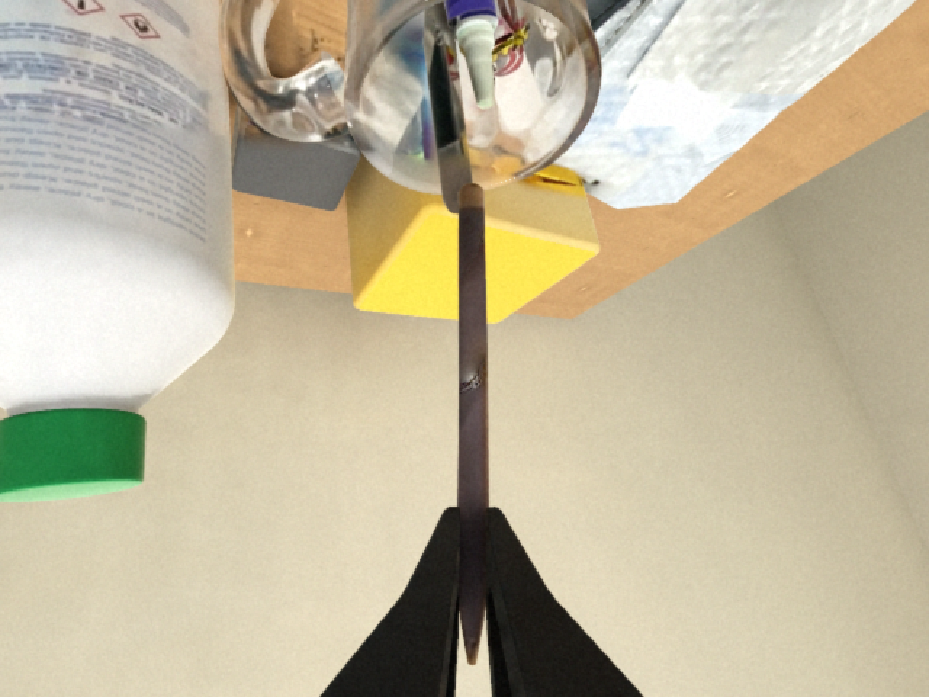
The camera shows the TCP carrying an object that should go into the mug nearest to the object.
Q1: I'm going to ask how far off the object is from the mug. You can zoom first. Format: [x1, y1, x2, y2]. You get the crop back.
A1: [200, 0, 690, 490]
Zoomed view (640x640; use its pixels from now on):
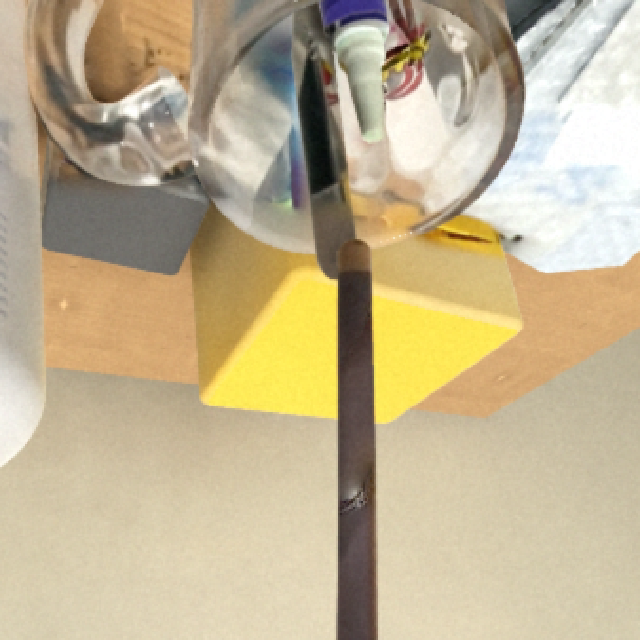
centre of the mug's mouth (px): x=359, y=152
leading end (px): x=354, y=246
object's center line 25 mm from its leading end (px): x=355, y=340
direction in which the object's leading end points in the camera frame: [0.00, -0.94, 0.33]
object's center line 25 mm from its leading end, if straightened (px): x=371, y=339
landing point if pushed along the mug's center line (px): x=346, y=202

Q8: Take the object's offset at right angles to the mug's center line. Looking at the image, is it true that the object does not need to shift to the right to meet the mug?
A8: No

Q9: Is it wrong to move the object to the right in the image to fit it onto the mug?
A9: No

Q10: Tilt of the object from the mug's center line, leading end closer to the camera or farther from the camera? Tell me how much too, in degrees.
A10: 1 deg farther

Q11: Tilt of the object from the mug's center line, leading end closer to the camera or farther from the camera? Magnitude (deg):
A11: 1 deg farther

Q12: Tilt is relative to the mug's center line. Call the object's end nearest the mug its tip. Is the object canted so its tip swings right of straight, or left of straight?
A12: Right

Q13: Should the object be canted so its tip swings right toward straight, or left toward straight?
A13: Left

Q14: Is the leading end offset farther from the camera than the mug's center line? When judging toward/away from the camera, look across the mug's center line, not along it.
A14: yes

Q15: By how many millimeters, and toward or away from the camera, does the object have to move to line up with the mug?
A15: 13.9 mm toward the camera.
